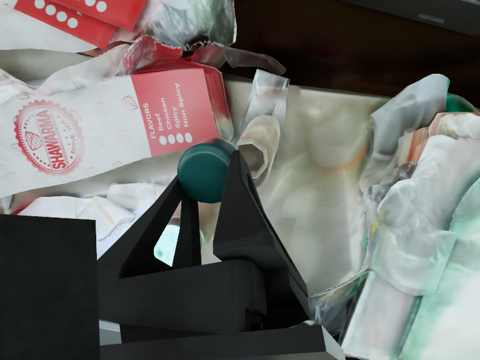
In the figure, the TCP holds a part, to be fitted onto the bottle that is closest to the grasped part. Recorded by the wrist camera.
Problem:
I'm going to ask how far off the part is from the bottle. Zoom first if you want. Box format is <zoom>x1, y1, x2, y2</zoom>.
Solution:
<zoom>150, 90, 280, 220</zoom>
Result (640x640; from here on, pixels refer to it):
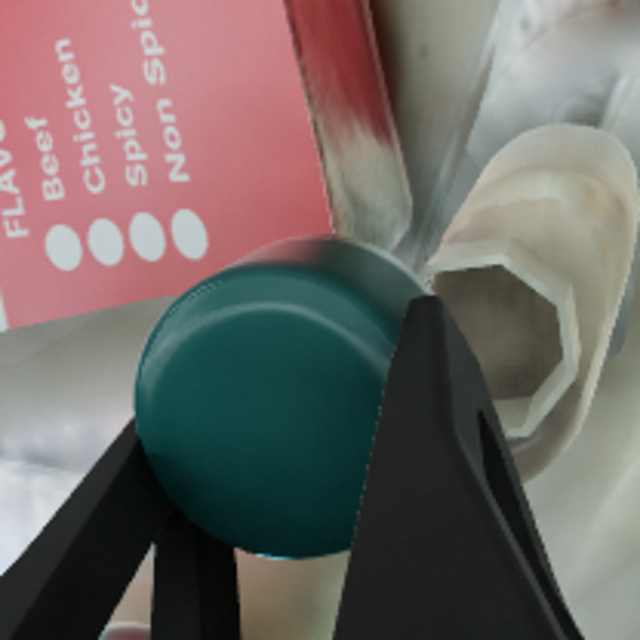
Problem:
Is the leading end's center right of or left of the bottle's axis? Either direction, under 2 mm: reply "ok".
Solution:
left
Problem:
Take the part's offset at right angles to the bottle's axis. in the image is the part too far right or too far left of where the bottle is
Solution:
too far left
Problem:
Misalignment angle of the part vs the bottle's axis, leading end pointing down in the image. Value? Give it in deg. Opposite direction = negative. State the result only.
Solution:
-1.6
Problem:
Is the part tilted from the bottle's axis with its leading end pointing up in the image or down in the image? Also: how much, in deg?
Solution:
up, 1.6 deg
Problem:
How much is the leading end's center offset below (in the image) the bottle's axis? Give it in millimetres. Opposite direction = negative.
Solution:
-4
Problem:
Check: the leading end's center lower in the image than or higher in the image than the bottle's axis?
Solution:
higher
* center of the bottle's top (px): [477, 351]
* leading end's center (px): [326, 371]
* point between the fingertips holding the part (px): [311, 376]
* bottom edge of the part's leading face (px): [331, 499]
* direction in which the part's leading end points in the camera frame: [0.19, -0.31, 0.93]
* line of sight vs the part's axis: 22.1 deg
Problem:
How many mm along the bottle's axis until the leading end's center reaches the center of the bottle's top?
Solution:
Can't tell exactly when looking along the axis: about 15 to 36 mm. A side view would help.
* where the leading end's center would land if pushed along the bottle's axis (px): [370, 324]
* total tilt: 3.3 deg
